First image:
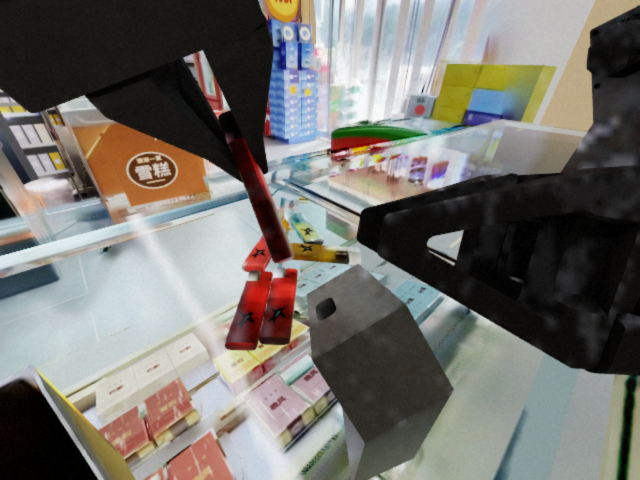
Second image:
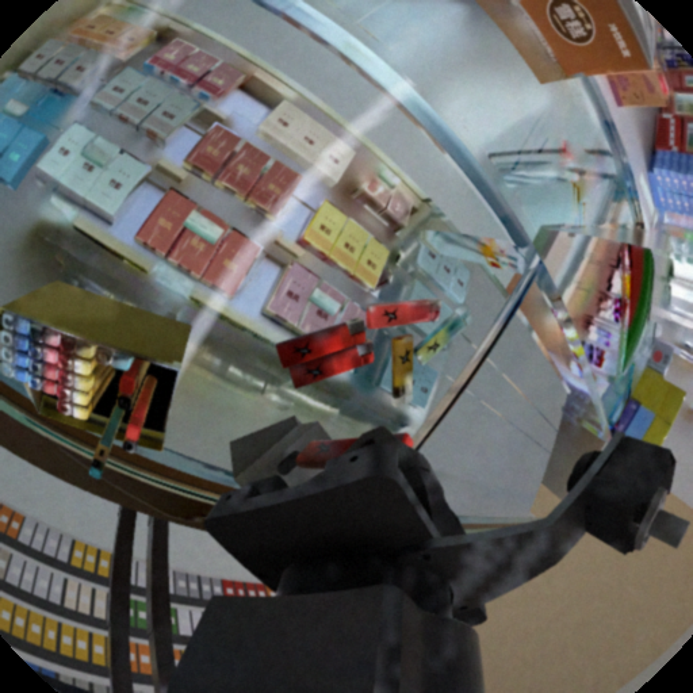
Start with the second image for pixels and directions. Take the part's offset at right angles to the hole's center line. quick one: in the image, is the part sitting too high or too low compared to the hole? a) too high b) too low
a
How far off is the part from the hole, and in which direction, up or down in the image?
7 mm up
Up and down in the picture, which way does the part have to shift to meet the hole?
Down
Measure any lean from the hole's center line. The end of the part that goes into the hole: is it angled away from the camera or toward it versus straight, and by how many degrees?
Toward the camera, 14.8°
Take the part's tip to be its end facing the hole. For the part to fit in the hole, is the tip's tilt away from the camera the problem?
No
